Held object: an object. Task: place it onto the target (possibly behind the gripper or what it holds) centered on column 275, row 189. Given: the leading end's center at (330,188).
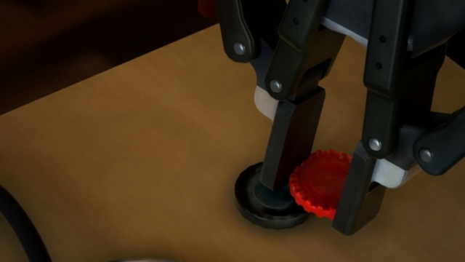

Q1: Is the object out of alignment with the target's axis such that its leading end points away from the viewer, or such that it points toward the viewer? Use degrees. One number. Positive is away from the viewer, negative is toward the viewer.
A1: 0
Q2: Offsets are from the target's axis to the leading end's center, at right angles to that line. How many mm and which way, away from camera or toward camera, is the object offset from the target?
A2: 2.3 mm toward the camera.
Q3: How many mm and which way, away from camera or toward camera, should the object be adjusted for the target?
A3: 2.3 mm away from the camera.
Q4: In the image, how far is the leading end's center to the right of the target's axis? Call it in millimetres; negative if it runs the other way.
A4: +20.6
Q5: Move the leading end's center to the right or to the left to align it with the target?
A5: Left
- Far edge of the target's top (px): (281,160)
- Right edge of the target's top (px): (317,195)
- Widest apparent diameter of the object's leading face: 85 px
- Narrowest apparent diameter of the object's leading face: 61 px
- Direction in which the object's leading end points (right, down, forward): [-0.07, 0.72, 0.69]
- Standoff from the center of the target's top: 7.5 mm
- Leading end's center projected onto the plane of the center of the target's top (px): (328,202)
